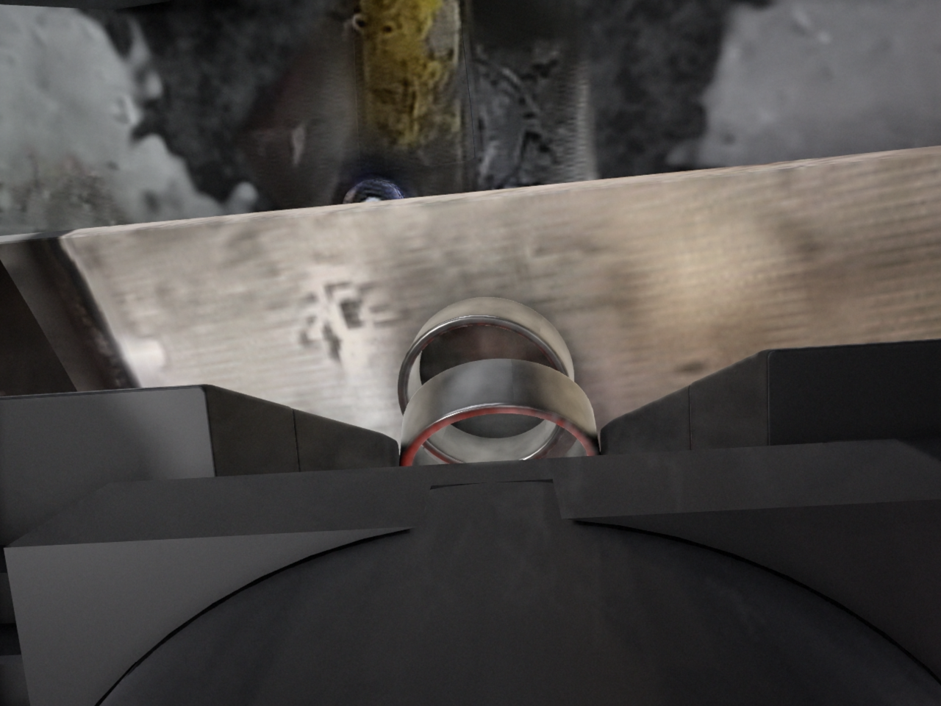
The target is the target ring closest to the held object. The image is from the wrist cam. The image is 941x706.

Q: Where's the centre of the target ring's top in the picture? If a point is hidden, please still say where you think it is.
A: [483, 398]
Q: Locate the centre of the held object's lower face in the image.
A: [498, 426]
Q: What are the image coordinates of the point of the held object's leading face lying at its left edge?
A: [402, 416]
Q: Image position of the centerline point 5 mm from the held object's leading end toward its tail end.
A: [499, 445]
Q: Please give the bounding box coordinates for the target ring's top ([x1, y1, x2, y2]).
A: [397, 315, 572, 474]
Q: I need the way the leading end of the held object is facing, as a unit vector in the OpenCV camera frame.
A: [-0.01, -0.68, 0.73]
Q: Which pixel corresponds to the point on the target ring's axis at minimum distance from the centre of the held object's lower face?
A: [475, 424]
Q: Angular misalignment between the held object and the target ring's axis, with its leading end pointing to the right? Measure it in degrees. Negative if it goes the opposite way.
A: -12.8
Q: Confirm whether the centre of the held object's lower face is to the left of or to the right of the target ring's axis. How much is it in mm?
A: Right, 4 mm
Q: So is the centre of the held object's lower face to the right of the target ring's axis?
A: Yes
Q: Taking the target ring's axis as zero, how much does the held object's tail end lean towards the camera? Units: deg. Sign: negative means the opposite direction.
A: -17.4
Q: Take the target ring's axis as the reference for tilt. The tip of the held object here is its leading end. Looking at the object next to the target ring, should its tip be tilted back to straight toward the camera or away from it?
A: Its tip should be tilted back away from the camera.
